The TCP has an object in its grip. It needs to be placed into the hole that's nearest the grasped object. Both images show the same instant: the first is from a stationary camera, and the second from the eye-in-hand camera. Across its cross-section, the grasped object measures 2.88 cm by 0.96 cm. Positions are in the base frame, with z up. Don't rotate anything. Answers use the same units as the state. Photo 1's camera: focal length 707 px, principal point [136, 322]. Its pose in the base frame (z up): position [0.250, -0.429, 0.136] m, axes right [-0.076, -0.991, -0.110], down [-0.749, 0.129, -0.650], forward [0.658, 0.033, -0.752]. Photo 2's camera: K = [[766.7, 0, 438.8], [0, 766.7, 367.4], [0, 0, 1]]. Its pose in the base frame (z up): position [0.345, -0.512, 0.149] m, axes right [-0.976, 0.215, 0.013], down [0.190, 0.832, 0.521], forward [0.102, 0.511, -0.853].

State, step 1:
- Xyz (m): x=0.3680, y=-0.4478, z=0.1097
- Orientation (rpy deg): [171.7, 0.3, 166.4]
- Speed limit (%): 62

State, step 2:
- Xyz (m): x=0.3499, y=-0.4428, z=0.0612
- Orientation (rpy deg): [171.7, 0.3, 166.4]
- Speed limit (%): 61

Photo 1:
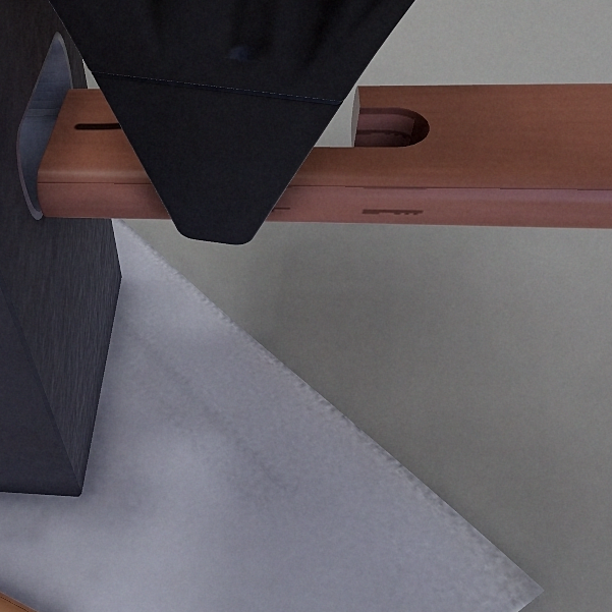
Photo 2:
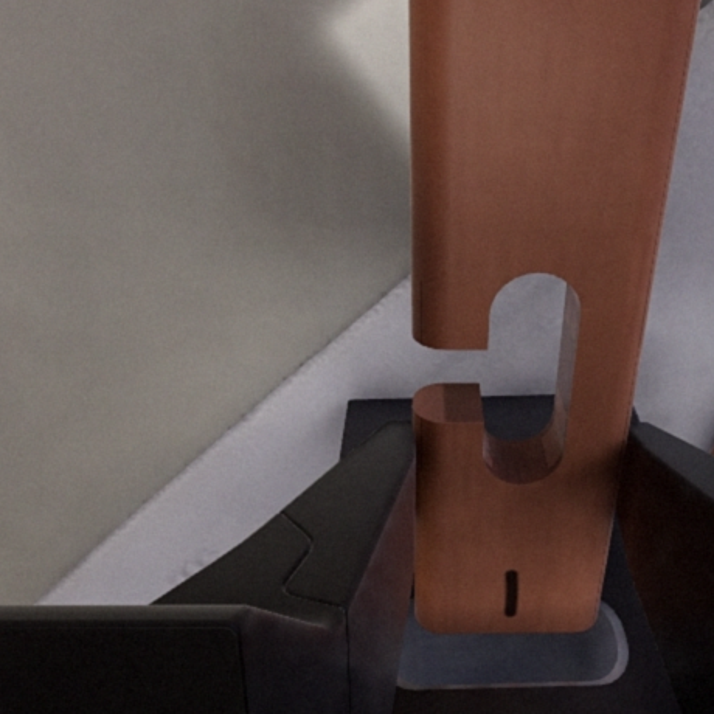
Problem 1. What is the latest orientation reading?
[171.7, 0.3, 166.4]
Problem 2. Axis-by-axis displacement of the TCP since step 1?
x=-0.0181, y=0.0050, z=-0.0485
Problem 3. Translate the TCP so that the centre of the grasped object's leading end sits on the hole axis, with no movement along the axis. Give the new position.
x=0.3508, y=-0.4430, z=0.0662
